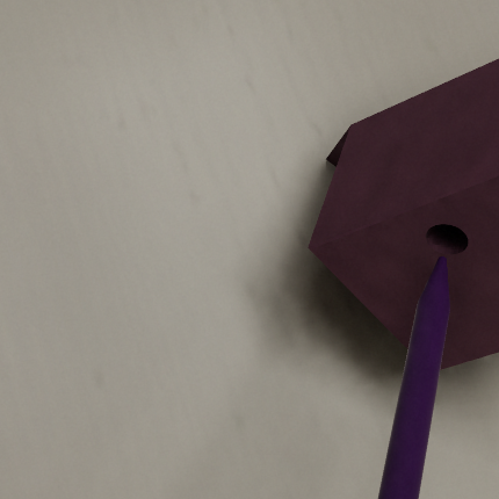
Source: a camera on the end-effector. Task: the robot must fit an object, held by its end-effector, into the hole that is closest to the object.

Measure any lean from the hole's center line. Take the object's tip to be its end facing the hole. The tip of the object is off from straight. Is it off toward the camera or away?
away
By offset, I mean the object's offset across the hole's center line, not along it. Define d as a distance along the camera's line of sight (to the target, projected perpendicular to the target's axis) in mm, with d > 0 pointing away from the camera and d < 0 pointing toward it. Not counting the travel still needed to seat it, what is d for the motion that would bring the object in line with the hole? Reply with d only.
-0.7
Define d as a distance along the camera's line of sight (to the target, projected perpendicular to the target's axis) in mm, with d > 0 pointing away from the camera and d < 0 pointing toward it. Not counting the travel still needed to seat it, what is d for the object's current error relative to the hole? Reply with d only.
0.7
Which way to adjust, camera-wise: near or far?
Near.
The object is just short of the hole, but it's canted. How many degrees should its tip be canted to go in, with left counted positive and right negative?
-1.5°
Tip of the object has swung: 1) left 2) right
1
